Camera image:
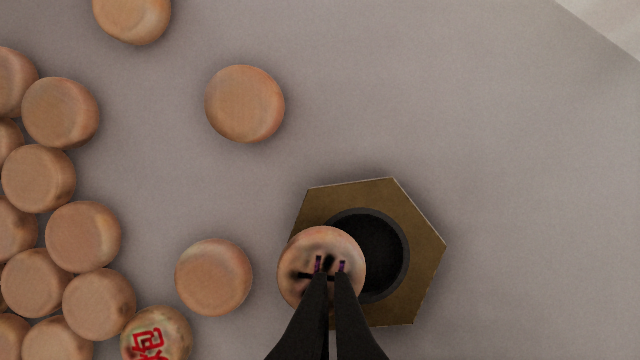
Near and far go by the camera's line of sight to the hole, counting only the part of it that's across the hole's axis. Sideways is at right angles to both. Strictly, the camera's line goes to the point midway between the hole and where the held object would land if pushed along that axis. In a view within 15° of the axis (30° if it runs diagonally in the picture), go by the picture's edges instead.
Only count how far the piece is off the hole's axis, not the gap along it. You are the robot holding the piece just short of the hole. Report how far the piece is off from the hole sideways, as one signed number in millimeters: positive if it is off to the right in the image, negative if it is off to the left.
-9.5 mm

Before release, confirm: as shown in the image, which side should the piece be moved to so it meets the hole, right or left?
Right

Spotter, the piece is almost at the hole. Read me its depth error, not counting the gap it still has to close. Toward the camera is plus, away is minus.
-7.0 mm

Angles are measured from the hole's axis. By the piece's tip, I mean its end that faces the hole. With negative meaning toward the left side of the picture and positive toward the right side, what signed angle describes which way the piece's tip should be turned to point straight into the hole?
+9°

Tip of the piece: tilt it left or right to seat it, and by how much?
Right by 9°
